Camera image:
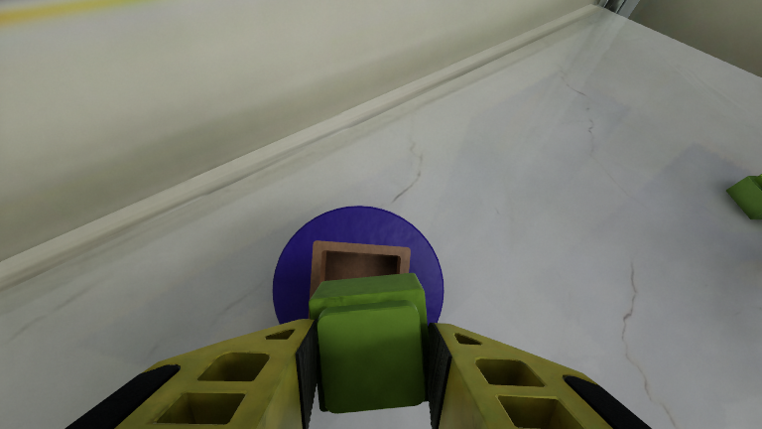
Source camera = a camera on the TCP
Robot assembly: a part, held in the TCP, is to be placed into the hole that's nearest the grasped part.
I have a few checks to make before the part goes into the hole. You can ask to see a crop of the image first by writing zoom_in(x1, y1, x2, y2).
zoom_in(290, 220, 480, 410)
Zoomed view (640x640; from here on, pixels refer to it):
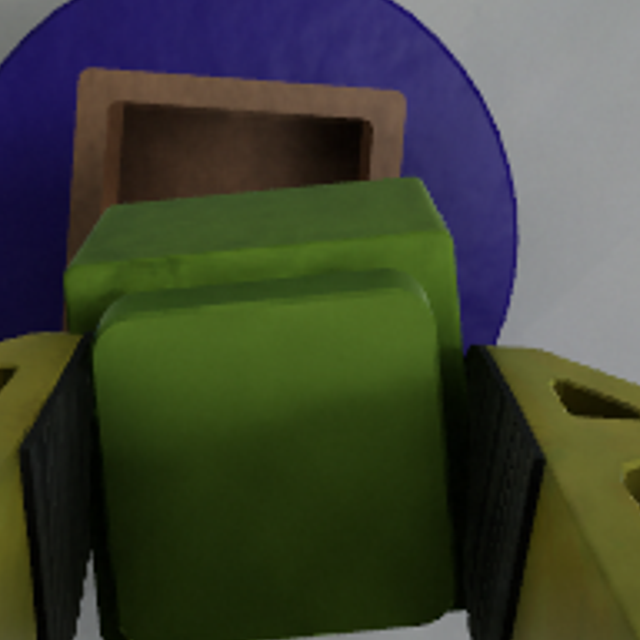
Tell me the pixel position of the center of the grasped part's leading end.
[278, 348]
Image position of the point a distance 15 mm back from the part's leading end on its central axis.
[276, 418]
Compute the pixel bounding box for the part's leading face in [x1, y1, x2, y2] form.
[102, 174, 450, 519]
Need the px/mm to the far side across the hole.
7.9
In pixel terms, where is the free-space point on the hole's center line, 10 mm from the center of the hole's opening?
[228, 267]
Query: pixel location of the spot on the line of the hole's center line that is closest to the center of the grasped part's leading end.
[218, 329]
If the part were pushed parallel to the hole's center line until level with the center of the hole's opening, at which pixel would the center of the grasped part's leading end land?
[278, 256]
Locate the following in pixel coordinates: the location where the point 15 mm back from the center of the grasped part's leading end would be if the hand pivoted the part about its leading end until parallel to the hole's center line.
[277, 419]
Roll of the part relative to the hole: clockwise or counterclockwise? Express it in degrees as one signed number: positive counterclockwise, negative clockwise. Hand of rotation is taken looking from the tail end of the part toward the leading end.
10
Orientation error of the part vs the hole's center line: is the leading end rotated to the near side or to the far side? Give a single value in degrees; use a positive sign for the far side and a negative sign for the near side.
0
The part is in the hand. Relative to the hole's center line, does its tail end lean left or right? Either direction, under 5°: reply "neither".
neither
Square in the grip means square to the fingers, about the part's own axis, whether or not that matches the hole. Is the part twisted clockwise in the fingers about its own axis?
no
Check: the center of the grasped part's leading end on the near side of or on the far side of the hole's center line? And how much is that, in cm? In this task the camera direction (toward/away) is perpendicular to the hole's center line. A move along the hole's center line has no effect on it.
0.15 cm to the far side
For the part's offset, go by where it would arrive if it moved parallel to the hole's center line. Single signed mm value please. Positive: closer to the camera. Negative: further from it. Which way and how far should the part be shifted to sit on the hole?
1.5
